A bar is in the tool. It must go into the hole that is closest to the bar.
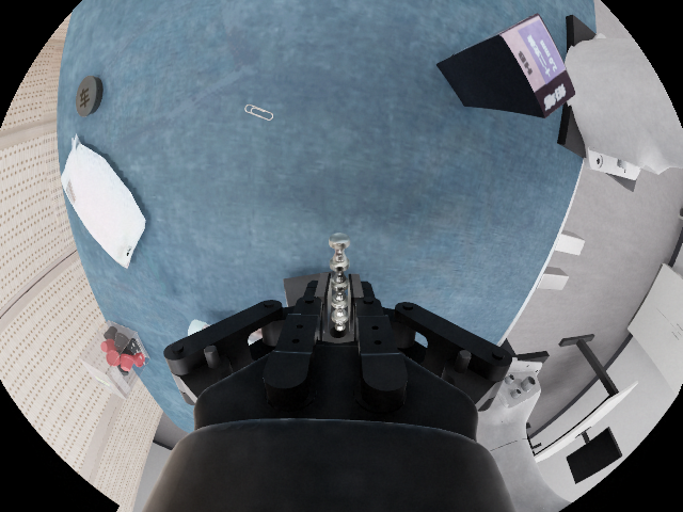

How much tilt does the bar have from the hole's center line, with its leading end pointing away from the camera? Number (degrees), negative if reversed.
6
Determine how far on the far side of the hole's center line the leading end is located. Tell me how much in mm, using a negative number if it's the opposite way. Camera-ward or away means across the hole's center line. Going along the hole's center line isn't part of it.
1.7
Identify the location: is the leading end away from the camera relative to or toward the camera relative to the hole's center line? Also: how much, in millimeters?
1.7 mm away
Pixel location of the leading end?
(340, 327)
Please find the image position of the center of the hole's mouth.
(338, 332)
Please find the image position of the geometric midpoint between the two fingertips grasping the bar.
(339, 292)
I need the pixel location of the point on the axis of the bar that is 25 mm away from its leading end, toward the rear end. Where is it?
(339, 305)
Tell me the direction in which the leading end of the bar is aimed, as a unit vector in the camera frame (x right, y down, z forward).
[0.00, 0.82, 0.57]
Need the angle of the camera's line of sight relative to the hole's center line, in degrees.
44
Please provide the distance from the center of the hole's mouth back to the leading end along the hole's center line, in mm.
2.7
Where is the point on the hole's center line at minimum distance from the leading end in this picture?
(337, 329)
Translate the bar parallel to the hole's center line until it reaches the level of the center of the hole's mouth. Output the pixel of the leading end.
(340, 330)
